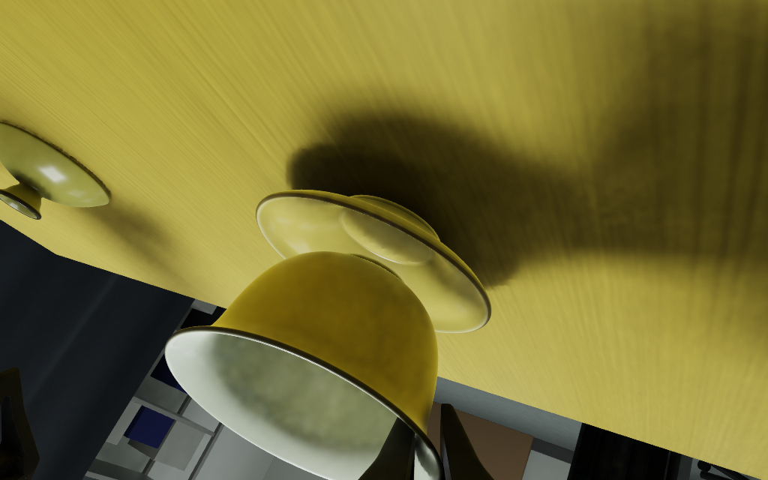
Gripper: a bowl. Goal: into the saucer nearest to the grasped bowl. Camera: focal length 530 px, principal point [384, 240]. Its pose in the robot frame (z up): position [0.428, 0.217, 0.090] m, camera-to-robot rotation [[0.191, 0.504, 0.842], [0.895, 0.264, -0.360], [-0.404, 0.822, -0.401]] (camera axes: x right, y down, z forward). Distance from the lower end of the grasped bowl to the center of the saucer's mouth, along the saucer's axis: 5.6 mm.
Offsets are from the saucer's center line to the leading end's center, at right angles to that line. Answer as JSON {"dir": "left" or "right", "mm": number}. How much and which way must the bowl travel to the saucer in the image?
{"dir": "left", "mm": 1.3}
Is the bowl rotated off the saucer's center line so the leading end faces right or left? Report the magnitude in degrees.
0.0°
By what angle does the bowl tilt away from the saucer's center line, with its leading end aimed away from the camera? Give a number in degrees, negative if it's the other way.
+14.8
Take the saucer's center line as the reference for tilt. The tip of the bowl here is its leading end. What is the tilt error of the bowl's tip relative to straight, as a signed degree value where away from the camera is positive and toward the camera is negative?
+14.8°
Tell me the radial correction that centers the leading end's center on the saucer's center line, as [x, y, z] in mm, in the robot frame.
[3.5, -2.8, 0.0]
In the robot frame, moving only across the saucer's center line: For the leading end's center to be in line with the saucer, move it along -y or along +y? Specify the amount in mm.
-y, 2.8 mm
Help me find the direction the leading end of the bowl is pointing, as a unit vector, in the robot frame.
[0.24, -0.10, -0.97]
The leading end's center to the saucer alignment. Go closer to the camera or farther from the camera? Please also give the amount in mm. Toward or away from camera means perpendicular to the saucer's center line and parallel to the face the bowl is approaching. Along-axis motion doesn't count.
Farther, 4.3 mm
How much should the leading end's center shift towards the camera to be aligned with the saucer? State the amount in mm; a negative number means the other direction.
-4.3
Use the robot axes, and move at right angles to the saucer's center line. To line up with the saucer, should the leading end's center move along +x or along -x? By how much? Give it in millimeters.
+x, 3.5 mm
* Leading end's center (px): [366, 284]
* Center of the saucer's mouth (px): [368, 273]
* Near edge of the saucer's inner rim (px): [390, 226]
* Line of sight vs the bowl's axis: 56.7°
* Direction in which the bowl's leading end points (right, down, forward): [0.35, -0.70, 0.62]
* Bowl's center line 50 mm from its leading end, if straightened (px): [303, 413]
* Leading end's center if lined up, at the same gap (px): [362, 285]
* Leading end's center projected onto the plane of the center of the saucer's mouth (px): [373, 271]
